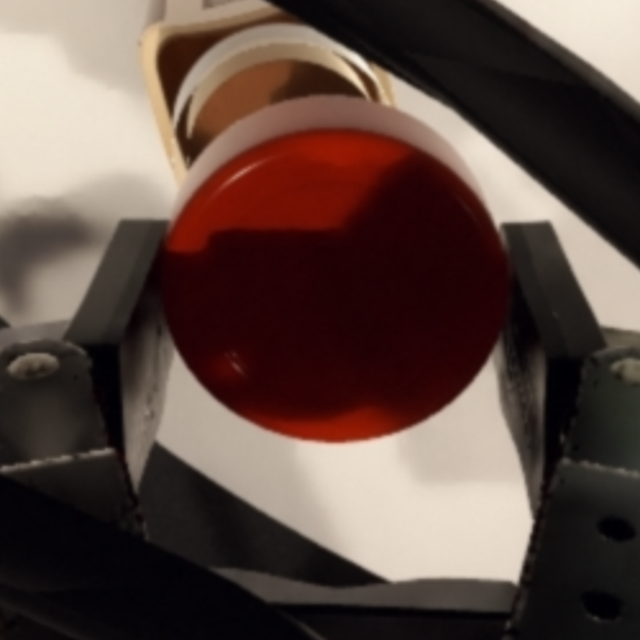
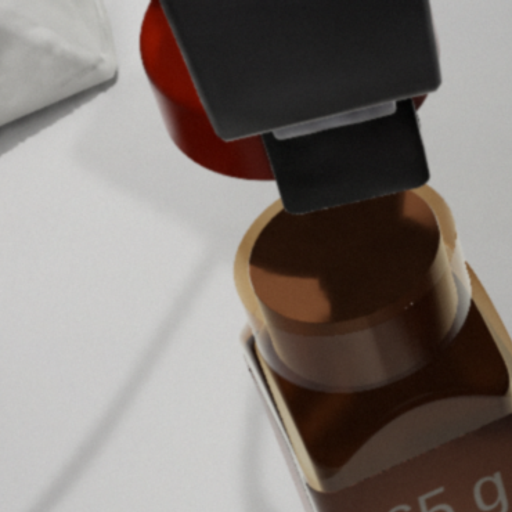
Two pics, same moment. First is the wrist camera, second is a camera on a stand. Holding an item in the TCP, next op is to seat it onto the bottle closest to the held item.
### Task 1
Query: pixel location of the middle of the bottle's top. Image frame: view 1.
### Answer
(287, 157)
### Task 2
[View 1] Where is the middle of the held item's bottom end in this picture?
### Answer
(330, 249)
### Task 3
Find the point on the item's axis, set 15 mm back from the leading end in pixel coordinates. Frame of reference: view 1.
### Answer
(333, 298)
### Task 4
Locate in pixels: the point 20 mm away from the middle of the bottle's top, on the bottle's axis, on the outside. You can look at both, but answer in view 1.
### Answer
(297, 200)
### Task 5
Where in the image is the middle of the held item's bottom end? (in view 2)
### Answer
(297, 75)
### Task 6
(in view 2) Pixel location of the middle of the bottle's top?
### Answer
(342, 248)
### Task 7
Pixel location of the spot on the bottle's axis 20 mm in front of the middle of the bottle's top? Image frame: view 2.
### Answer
(315, 163)
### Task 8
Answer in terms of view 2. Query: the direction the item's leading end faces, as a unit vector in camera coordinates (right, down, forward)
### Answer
[0.31, 0.61, 0.73]
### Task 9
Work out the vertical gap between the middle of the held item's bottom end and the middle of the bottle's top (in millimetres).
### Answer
35.9 mm
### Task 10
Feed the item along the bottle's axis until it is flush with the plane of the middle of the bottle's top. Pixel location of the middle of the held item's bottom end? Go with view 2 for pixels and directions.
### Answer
(347, 233)
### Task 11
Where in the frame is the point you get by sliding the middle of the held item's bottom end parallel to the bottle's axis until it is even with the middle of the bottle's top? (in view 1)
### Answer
(308, 164)
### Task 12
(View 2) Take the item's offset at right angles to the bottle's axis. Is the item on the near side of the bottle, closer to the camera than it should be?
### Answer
No
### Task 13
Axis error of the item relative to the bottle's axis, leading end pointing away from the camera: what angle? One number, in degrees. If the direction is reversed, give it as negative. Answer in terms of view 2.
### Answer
5
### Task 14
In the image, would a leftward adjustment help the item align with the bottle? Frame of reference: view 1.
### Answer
Yes
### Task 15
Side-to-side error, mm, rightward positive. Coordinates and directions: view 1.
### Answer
3.0 mm
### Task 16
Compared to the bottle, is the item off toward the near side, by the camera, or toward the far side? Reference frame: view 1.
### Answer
Toward the far side, 2.0 mm.
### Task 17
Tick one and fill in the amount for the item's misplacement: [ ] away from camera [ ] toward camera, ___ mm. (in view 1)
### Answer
Away from camera, 2.0 mm
